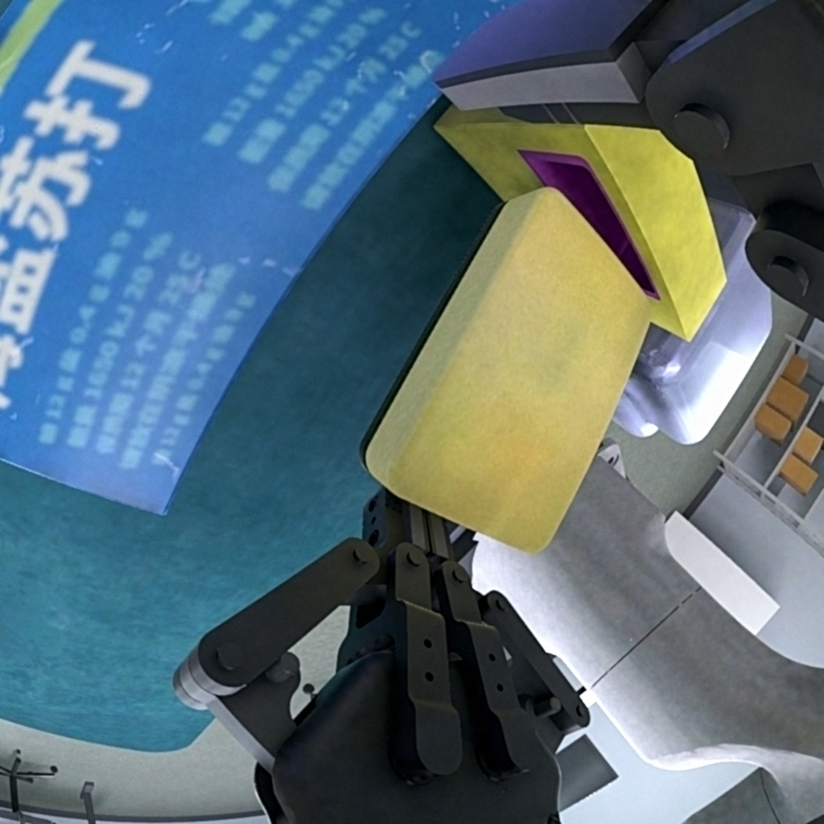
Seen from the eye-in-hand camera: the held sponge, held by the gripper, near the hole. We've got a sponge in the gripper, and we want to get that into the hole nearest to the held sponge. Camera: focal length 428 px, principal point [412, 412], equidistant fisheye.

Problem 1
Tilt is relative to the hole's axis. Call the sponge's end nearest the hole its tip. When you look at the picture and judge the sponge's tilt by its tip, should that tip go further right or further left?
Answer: The tip should go further right.
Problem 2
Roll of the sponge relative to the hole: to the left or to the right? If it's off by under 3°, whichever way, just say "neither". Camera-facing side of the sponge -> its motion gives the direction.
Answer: left
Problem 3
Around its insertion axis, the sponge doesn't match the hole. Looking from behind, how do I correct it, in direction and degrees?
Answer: Clockwise by 14.6°
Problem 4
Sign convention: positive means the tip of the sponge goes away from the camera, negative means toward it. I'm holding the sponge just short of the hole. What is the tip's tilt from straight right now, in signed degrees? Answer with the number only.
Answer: 14.5
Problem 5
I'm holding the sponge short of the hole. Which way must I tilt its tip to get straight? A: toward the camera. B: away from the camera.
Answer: A
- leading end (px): [585, 251]
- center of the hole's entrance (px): [599, 230]
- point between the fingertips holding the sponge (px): [404, 504]
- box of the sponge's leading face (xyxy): [507, 183, 653, 303]
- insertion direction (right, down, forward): [0.58, -0.79, -0.19]
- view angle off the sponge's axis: 56.1°
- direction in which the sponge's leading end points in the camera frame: [0.48, -0.87, 0.07]
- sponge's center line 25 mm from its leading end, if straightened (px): [550, 300]
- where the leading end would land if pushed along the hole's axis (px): [600, 230]
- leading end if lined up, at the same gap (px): [585, 251]
